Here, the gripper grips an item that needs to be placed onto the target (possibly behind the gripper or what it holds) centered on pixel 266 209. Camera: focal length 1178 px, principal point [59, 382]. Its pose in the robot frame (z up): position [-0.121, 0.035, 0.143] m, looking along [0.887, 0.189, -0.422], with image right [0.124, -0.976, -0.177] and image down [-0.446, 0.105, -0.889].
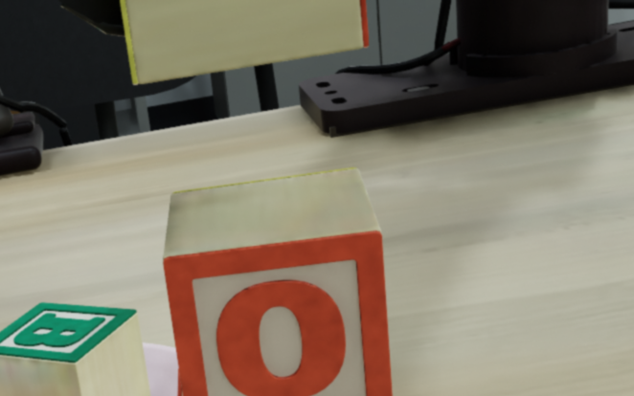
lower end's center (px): [247, 50]
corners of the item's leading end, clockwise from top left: [147, 52], [349, 18], [369, 47], [132, 86]
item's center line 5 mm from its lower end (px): [243, 13]
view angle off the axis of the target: 72°
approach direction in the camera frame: [0.18, 0.89, 0.42]
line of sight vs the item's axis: 82°
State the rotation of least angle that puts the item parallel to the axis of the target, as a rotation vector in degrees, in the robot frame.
[0, -3, 0]
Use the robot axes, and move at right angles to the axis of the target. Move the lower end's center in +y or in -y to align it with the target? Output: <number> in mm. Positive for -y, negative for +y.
0
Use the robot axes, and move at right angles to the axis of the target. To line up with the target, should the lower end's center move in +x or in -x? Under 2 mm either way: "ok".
-x
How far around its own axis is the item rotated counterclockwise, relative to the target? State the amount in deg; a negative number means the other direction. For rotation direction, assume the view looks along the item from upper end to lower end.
0
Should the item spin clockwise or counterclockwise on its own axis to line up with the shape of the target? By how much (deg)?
0°
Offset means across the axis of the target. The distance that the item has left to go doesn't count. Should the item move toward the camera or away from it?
toward
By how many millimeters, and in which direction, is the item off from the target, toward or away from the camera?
3 mm away from the camera
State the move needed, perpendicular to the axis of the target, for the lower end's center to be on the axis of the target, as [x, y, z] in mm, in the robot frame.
[-3.2, -0.2, 0.0]
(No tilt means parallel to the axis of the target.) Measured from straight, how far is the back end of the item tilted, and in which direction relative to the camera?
3°, away from the camera
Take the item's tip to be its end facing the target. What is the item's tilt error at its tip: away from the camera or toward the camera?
The tip is off by 3° toward the camera.
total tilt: 3°
